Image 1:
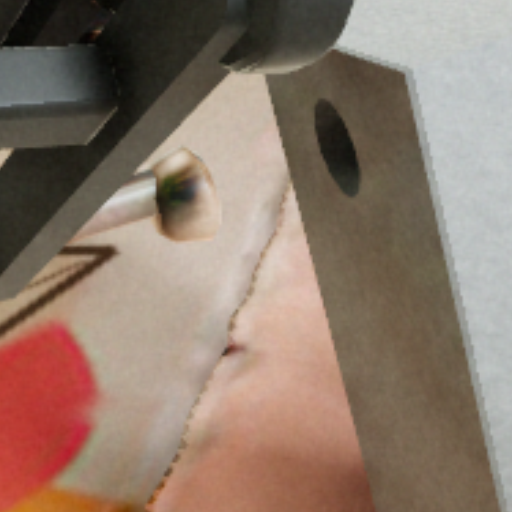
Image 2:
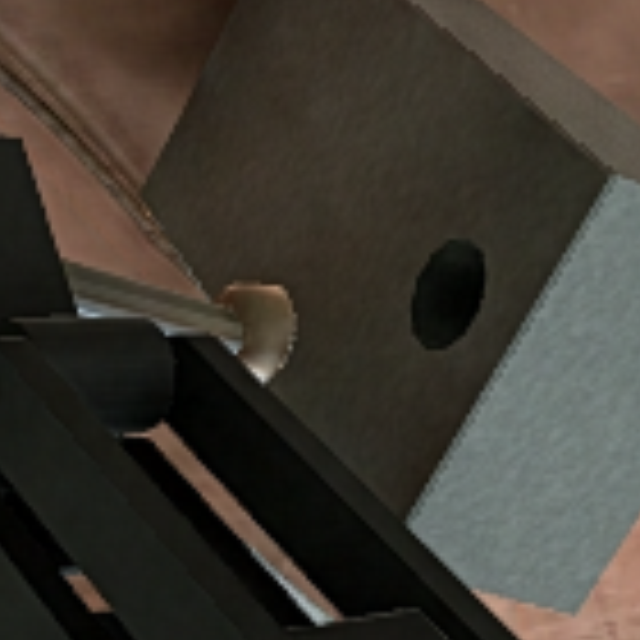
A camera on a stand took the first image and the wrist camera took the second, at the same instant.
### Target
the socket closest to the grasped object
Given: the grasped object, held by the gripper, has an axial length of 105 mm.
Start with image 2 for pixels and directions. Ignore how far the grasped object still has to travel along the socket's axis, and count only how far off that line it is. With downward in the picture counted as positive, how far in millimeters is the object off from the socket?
+9 mm
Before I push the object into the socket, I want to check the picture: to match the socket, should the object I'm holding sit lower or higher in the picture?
higher
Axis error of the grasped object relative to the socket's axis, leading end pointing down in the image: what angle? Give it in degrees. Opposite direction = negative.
-1
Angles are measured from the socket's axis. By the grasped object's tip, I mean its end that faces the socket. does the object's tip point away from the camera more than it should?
yes
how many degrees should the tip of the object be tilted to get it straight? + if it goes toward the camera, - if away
+2°
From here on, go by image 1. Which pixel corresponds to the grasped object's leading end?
x=207, y=189
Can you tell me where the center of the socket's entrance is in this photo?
x=336, y=148
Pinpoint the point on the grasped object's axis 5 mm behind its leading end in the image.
x=157, y=204
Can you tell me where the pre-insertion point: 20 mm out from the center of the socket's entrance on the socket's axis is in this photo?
x=156, y=212
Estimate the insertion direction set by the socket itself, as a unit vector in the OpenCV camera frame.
[0.89, -0.35, 0.29]
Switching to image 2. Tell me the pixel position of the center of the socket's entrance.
x=447, y=294
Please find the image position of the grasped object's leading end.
x=271, y=339
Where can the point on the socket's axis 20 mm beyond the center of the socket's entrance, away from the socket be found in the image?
x=269, y=230
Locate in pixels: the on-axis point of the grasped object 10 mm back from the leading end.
x=175, y=312
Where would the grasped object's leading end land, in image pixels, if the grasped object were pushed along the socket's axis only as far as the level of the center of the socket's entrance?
x=417, y=386
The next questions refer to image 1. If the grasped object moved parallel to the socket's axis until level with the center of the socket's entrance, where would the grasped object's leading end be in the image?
x=362, y=134
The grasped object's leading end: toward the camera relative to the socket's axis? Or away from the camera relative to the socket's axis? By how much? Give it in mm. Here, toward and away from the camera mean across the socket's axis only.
9 mm toward
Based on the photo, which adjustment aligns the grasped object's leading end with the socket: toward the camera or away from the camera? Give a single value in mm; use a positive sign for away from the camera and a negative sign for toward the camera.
+9
